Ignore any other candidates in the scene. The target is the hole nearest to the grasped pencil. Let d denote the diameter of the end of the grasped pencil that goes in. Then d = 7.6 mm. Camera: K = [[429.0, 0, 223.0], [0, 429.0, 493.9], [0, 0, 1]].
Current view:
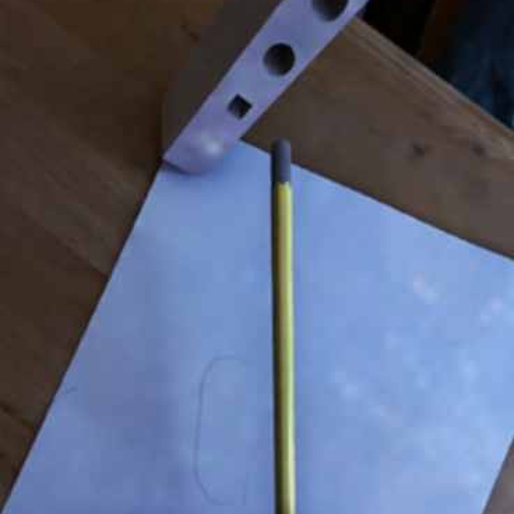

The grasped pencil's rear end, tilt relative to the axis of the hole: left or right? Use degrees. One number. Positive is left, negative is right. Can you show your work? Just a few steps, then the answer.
Leading end at [280, 146]
50 mm back along its center line: [282, 288]
If it were straight, that would be at [281, 281]
The difference has a component of 0.9 px right
At about 2.77 px/mm, that's 0.9 / 2.77 = 0.3 mm
Its rear end leans asin(0.3 / 50) = 0° that way
Final answer: 0
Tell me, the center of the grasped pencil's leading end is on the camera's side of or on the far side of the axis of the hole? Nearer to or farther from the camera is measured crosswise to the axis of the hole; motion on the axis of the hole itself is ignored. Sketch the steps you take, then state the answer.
Leading end at [280, 146], hole at [279, 60]
Gap along the axis ≈ 34.8 mm
Pushed straight in, it lands at [279, 53]
Its miss has a component of 7.5 px towards the camera
Scale that way ≈ 2.83 px/mm
Offset = 7.5 / 2.83 = 2.7 mm
Final answer: Camera's side
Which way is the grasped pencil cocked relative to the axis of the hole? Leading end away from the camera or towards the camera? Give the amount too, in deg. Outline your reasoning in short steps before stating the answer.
Leading end at [280, 146]
50 mm back along its center line: [282, 288]
If it were straight, that would be at [281, 281]
The difference has a component of 8.0 px away from the camera
At about 1.4 px/mm, that's 8.0 / 1.4 = 5.7 mm
Its rear end leans asin(5.7 / 50) = 7° that way, so its leading end points towards the camera
Final answer: Towards, 7°
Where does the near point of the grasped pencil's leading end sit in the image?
[280, 138]
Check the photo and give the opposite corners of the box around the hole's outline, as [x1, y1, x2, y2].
[262, 43, 295, 76]
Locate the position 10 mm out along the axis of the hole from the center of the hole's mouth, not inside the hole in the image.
[279, 86]
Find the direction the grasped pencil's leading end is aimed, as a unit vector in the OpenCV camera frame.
[-0.02, -1.00, -0.08]
